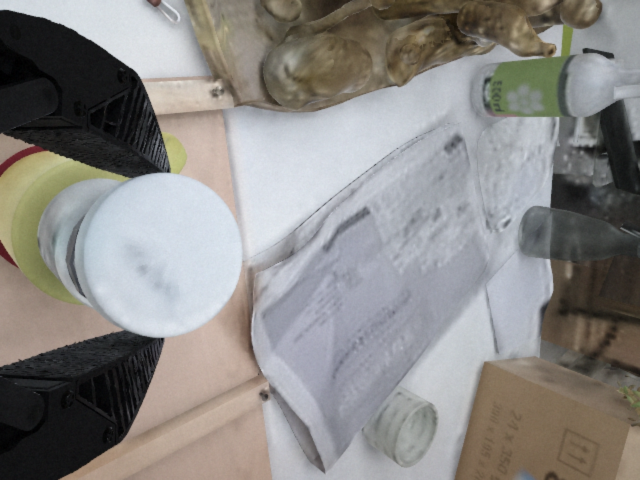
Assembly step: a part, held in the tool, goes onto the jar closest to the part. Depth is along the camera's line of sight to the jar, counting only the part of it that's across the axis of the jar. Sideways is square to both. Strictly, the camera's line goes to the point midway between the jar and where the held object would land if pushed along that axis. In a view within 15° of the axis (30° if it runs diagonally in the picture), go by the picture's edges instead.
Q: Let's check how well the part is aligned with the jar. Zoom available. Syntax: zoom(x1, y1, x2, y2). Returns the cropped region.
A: zoom(0, 80, 300, 380)
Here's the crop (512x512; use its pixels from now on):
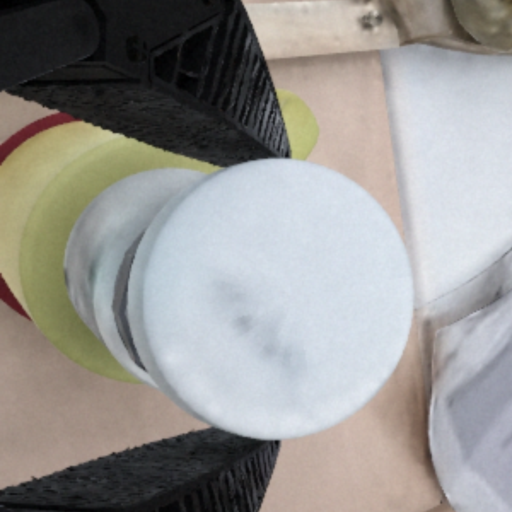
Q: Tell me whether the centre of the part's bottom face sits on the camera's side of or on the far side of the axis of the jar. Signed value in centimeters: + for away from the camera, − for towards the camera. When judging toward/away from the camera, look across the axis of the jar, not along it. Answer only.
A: -0.71
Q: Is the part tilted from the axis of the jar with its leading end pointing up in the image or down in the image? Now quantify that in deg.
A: down, 11°
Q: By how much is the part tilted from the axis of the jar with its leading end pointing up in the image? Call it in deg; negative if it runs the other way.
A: -11
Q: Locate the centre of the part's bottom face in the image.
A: (275, 297)
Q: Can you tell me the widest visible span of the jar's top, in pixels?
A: 215 px
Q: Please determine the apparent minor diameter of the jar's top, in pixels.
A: 193 px
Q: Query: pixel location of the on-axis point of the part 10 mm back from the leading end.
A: (294, 298)
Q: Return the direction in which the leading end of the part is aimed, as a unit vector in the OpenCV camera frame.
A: [-0.67, 0.01, 0.74]
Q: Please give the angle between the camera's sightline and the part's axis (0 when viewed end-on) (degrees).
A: 23°
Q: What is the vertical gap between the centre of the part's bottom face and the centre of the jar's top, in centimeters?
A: 3.33 cm
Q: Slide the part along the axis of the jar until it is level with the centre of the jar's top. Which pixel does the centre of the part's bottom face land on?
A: (223, 269)
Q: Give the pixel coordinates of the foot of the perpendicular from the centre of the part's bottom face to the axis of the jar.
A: (285, 334)
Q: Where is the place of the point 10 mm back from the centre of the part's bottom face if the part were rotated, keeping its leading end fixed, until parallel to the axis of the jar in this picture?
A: (293, 308)
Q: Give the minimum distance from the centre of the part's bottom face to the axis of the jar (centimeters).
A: 0.90 cm
